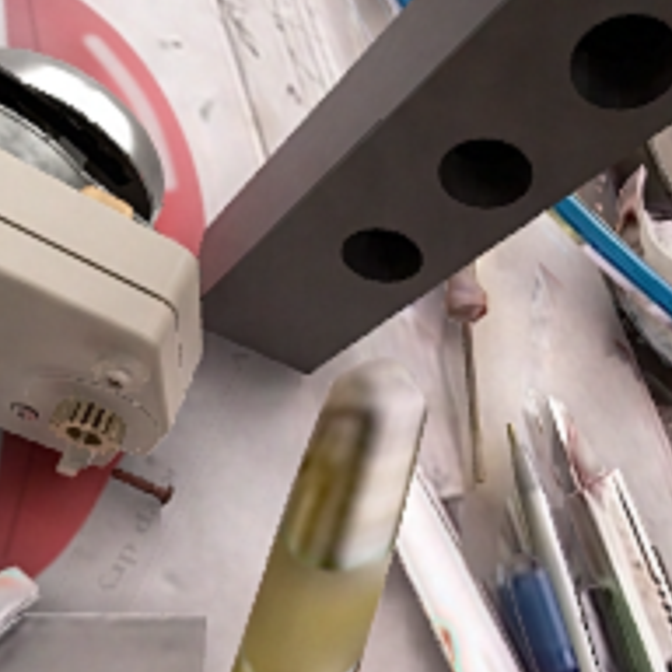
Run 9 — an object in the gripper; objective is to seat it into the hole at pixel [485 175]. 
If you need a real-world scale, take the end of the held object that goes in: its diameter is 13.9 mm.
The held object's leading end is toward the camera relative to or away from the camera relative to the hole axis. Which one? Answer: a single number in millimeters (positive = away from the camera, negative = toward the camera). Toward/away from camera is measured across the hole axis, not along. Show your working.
Leading end at [388, 368], hole at [485, 175]
Gap along the axis ≈ 43.9 mm
Pushed straight in, it lands at [416, 139]
Its miss has a component of 28.9 px toward the camera
Scale that way ≈ 4.53 px/mm
Offset = 28.9 / 4.53 = 6.4 mm
So: -6.4
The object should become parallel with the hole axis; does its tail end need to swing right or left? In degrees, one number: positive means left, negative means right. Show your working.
Leading end at [388, 368]
30 mm back along its center line: [326, 572]
If it were straight, that would be at [363, 577]
The difference has a component of 38.0 px left
At about 8.23 px/mm, that's 38.0 / 8.23 = 4.6 mm
Its tail end leans asin(4.6 / 30) = 9° that way, so its leading end points right
So: -9
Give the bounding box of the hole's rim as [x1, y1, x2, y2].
[438, 138, 532, 208]
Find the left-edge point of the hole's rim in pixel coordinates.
[437, 170]
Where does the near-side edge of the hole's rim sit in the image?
[490, 138]
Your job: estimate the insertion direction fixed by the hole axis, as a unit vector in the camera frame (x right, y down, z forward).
[0.07, -0.89, 0.46]
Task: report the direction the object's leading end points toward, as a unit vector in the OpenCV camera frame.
[0.22, -0.87, 0.44]
